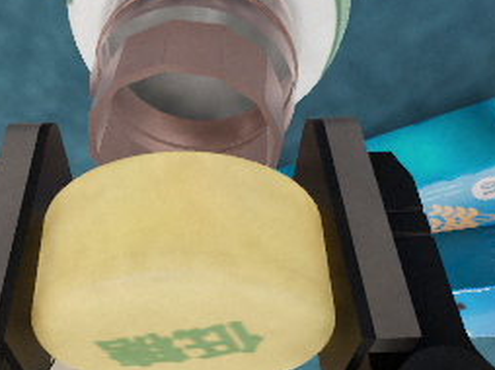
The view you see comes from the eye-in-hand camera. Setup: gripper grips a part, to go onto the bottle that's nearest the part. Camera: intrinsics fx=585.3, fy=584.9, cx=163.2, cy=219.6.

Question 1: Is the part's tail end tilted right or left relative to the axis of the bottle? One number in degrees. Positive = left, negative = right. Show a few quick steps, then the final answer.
Leading end at (181, 238)
10 mm back along its center line: (182, 298)
If it were straight, that would be at (173, 293)
The difference has a component of 9.1 px right
At about 7.21 px/mm, that's 9.1 / 7.21 = 1.3 mm
Its tail end leans asin(1.3 / 10) = 7° that way, so its leading end points left
Answer: -7
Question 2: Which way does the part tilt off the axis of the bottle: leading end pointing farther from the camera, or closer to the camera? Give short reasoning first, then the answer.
If it were straight, the part would be seen about 51° from end-on
It's seen about 58° from end-on
Its tail end leans 58 - 51 = 7° farther from the camera, so its leading end points closer to the camera
Answer: Closer
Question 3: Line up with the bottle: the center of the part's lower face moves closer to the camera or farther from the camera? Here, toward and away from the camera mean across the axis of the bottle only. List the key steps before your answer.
Leading end at (181, 238), bottle at (182, 148)
Gap along the axis ≈ 21.9 mm
Pushed straight on, it lands at (195, 141)
Its miss has a component of 8.9 px closer to the camera
Scale that way ≈ 4.31 px/mm
Offset = 8.9 / 4.31 = 2.1 mm
Answer: Farther
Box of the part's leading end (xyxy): [44, 150, 320, 297]
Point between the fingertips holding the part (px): (181, 182)
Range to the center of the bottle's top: 10.4 cm
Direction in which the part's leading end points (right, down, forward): [0.01, -0.83, 0.55]
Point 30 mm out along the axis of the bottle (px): (160, 288)
